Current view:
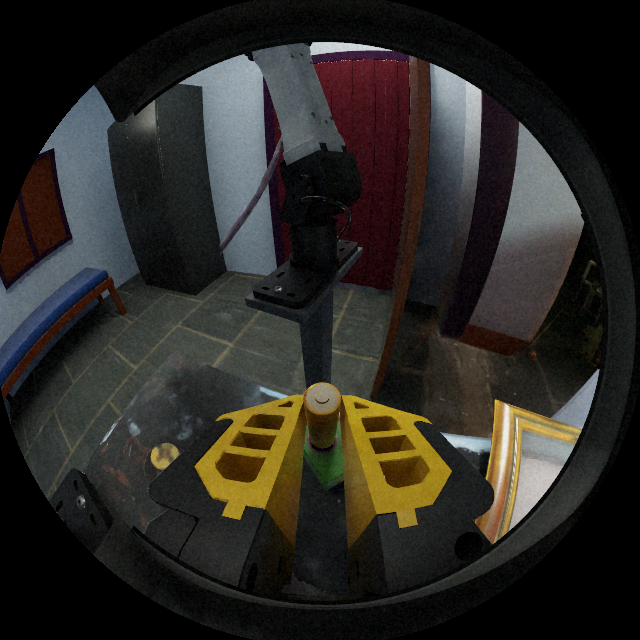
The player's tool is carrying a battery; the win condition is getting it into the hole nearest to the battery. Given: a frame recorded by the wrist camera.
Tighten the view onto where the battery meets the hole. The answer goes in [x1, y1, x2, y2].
[270, 380, 370, 480]
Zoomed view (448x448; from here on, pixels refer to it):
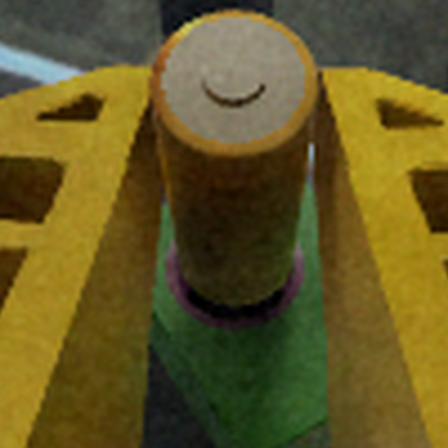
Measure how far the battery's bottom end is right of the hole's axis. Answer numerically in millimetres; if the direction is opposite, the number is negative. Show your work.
Bottom at (236, 254), hole at (234, 266)
Gap along the axis ≈ 4.1 mm
Pushed straight in, it lands at (236, 265)
Its miss has a component of 1.9 px right
Scale that way ≈ 7.87 px/mm
Offset = 1.9 / 7.87 = 0.2 mm
Answer: +0.2
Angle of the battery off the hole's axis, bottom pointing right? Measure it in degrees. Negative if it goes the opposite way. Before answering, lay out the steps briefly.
Bottom at (236, 254)
50 mm back along its center line: (233, 73)
If it were straight, that would be at (233, 44)
The difference has a component of 0.2 px left
At about 12.11 px/mm, that's 0.2 / 12.11 = 0.0 mm
Its rear end leans asin(0.0 / 50) = 0° that way
Answer: 0
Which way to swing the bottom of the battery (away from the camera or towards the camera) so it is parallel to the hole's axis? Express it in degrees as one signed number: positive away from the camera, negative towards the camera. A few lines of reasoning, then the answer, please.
If it were straight, the battery would be seen about 21° from end-on
It's seen about 17° from end-on
Its rear end leans 21 - 17 = 4° towards the camera, so its bottom points away from the camera
Answer: -4
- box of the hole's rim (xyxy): [175, 214, 293, 320]
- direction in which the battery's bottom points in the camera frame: [0.01, 0.73, 0.68]
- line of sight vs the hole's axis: 20°
